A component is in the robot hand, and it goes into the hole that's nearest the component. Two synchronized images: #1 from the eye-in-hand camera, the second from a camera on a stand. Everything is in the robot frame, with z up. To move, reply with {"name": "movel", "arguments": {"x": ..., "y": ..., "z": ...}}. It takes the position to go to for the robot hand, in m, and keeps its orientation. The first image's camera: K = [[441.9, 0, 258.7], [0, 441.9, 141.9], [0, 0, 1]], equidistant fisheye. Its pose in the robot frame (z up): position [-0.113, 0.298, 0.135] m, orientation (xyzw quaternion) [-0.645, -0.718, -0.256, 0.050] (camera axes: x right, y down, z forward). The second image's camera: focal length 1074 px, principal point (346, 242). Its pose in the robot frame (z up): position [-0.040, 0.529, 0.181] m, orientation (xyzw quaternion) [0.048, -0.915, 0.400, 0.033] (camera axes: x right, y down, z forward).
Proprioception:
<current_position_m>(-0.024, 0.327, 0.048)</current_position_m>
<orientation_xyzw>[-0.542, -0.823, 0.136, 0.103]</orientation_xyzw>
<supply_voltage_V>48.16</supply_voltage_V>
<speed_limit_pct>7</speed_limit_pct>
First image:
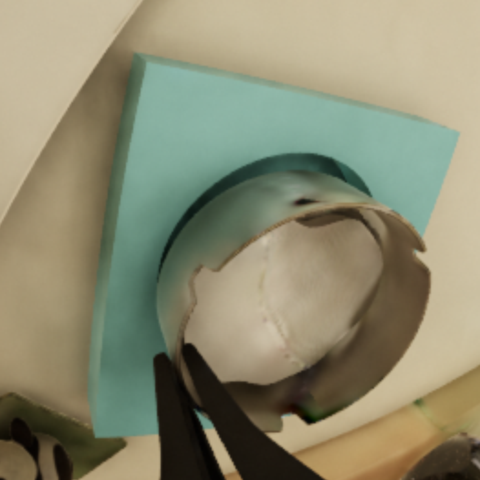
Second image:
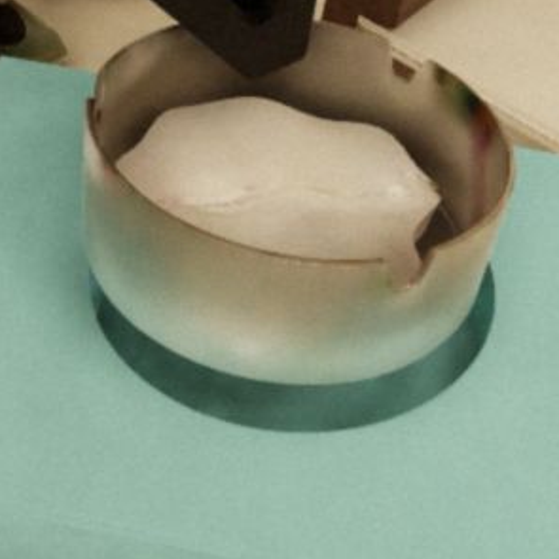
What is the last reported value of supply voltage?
48.16 V
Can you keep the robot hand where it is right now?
{"name": "movel", "arguments": {"x": -0.024, "y": 0.327, "z": 0.048}}
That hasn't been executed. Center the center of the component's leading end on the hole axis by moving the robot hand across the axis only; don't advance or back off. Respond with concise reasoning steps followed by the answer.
Now at (-0.024, 0.327, 0.048)
Move by (-0.003, 0.002, 0.000)
x: -0.024 - 0.003 = -0.027
y: 0.327 + 0.002 = 0.329
z: 0.048 + 0.000 = 0.048
Final answer: {"name": "movel", "arguments": {"x": -0.027, "y": 0.329, "z": 0.048}}
